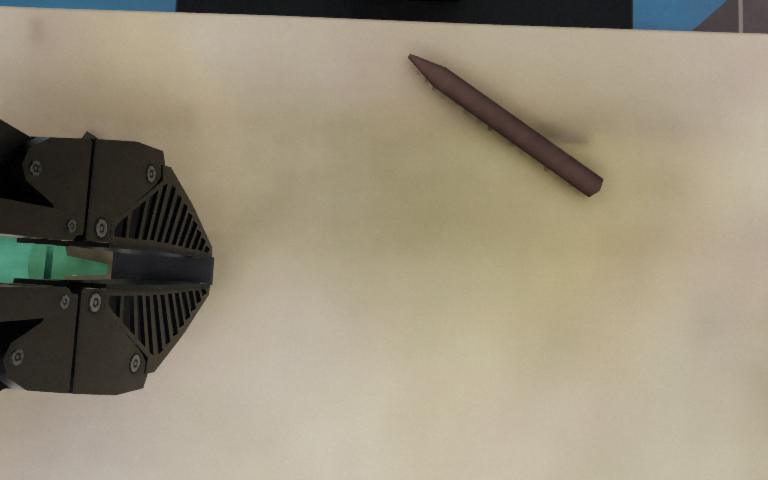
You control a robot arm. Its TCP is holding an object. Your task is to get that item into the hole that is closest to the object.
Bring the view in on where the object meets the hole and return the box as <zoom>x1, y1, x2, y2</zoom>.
<zoom>20, 140, 240, 360</zoom>
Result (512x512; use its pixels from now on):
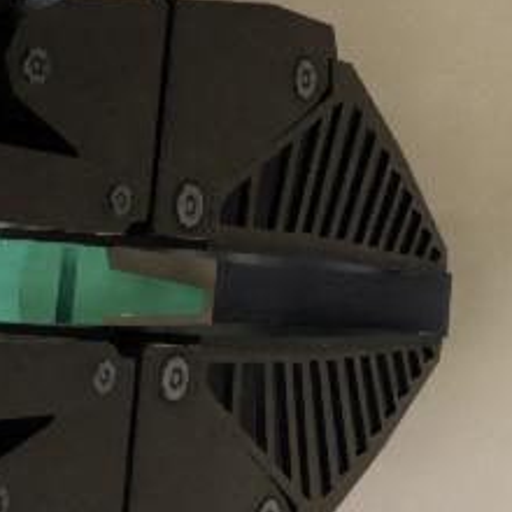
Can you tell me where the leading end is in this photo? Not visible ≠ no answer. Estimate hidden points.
(216,291)
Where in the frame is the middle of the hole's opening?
(66,288)
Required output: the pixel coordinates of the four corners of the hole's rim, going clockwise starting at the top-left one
(62,246), (79,248), (70,329), (53,328)
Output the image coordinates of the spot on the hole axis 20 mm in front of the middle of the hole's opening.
(193,294)
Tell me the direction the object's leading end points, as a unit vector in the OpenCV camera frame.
[-0.99, -0.05, 0.11]
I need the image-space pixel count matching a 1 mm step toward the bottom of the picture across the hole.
6.4
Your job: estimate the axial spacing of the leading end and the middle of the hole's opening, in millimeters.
23.7 mm
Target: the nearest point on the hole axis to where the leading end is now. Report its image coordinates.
(217,296)
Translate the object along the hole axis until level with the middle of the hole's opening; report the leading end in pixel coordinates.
(65,284)
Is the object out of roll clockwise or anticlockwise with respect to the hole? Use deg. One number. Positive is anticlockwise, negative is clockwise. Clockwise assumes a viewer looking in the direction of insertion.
2
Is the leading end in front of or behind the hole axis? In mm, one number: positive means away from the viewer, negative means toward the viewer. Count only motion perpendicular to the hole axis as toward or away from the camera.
-0.5
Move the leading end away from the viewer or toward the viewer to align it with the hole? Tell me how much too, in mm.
away, 0.5 mm
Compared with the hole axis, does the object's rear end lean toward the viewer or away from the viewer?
toward
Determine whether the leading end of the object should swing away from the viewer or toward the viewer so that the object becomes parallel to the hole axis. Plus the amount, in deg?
toward, 6 deg
